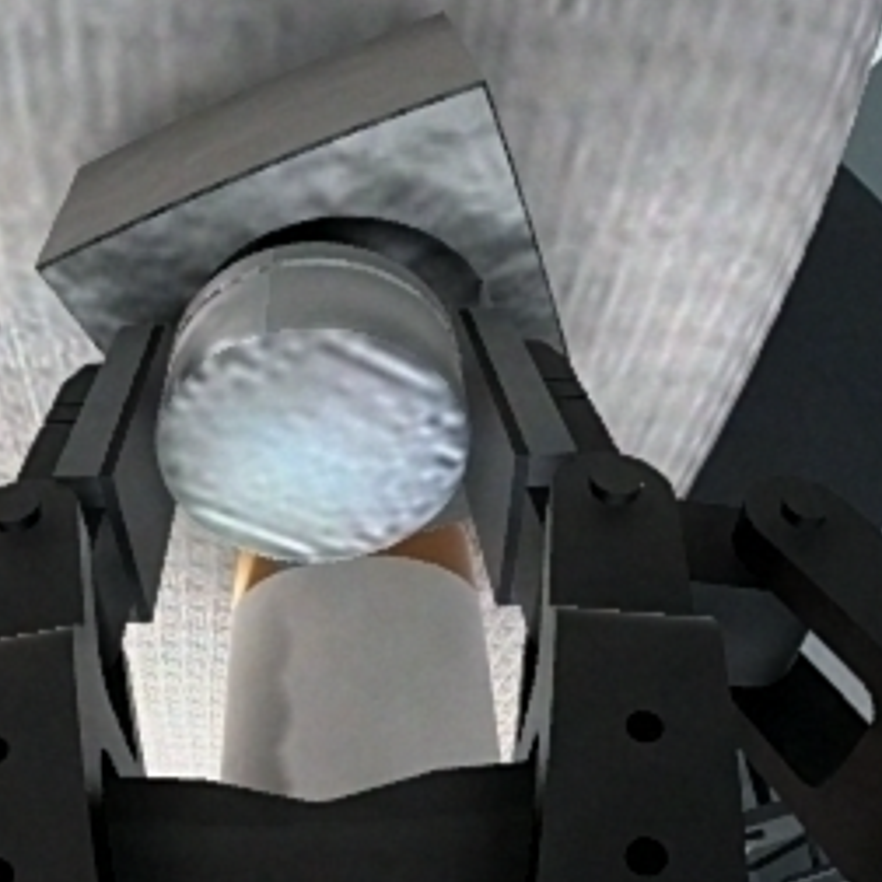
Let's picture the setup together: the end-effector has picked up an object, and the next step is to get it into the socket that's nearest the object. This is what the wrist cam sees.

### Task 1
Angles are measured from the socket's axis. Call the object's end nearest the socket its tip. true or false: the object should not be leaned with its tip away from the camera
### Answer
true
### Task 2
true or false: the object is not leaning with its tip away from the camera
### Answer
false
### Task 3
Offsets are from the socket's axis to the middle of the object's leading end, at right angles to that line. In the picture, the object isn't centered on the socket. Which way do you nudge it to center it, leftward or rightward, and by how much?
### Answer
Rightward, 4 mm
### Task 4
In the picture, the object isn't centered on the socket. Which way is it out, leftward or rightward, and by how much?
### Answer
Leftward, 4 mm
